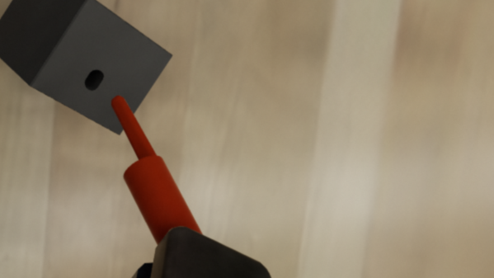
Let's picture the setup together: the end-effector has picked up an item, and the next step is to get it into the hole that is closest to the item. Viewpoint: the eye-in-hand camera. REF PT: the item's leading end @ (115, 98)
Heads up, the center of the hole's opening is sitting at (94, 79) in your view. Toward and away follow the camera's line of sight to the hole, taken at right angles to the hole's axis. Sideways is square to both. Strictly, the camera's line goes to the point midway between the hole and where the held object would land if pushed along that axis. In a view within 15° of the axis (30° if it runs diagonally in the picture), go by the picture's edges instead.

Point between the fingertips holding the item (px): (197, 269)
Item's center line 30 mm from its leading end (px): (169, 199)
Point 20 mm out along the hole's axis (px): (130, 108)
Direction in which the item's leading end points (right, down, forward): [-0.38, -0.72, 0.58]
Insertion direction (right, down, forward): [-0.48, -0.37, 0.80]
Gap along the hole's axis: 2.20 cm
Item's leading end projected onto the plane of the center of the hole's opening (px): (75, 67)
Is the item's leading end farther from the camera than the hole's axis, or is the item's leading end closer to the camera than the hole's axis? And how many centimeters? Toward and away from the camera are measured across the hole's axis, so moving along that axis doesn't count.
Closer, 0.76 cm
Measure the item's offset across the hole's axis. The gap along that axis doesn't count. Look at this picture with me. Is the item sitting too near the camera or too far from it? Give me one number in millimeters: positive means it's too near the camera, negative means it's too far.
+7.6 mm
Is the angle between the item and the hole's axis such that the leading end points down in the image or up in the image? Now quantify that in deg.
Up, 20.1°
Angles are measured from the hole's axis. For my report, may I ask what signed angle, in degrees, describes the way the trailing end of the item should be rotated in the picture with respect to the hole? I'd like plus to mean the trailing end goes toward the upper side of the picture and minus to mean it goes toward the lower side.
+20.1°
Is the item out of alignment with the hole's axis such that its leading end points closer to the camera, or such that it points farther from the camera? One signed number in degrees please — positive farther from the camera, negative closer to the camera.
-14.8
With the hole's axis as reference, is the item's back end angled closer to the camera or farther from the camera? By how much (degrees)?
Farther, 14.8°
